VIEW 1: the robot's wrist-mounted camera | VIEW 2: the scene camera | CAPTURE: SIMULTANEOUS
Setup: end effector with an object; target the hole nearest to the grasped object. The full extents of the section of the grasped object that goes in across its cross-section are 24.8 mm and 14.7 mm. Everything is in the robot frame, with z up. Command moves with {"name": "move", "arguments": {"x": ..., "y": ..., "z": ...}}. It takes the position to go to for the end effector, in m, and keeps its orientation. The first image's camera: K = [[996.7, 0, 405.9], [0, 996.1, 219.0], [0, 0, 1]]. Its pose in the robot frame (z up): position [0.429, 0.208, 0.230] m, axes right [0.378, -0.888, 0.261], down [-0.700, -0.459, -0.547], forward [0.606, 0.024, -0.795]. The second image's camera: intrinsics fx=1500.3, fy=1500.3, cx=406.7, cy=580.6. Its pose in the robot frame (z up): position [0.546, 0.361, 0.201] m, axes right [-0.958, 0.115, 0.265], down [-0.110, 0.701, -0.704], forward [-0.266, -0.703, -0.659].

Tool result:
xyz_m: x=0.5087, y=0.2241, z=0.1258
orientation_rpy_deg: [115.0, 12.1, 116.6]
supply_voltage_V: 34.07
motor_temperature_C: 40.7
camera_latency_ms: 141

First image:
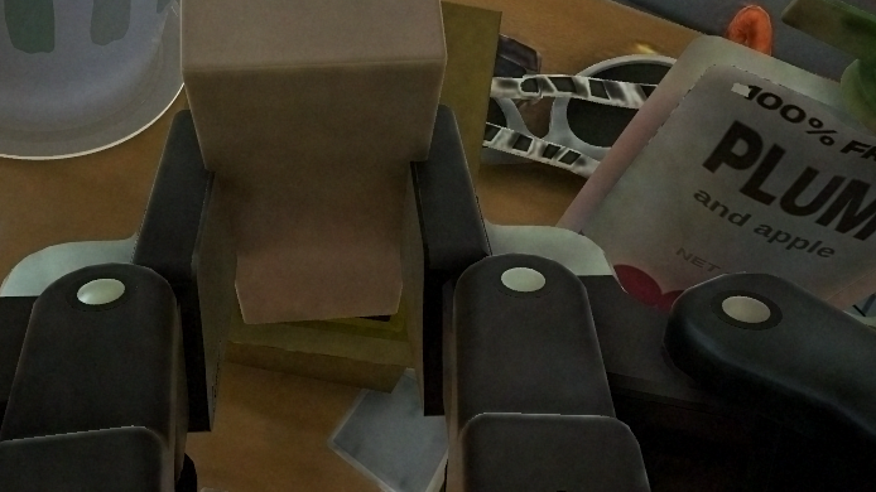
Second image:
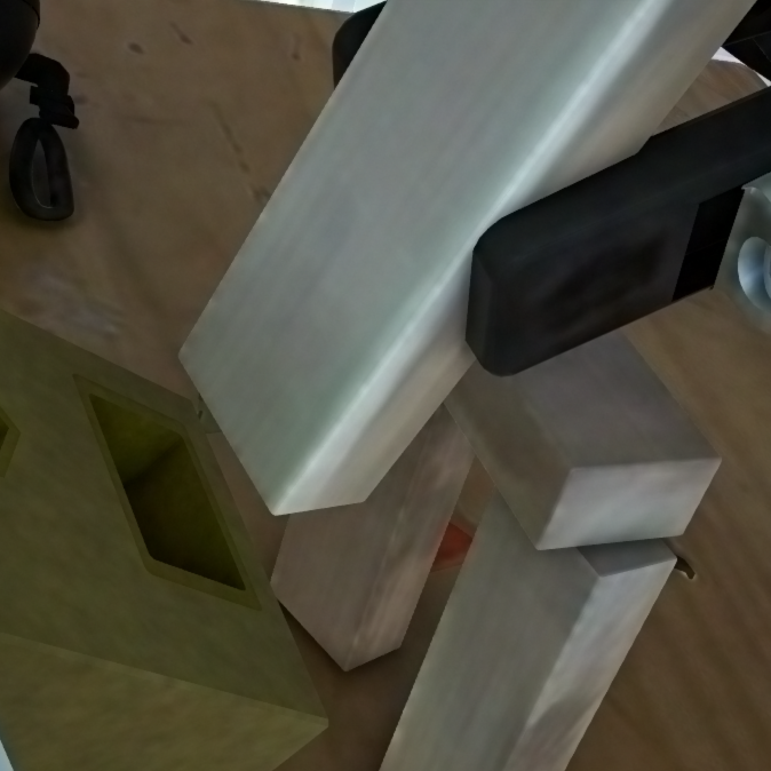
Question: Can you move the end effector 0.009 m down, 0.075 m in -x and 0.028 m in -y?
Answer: {"name": "move", "arguments": {"x": 0.4337, "y": 0.1961, "z": 0.1168}}
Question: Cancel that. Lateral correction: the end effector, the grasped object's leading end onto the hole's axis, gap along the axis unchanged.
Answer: {"name": "move", "arguments": {"x": 0.5104, "y": 0.2216, "z": 0.1266}}
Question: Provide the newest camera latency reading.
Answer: 141 ms
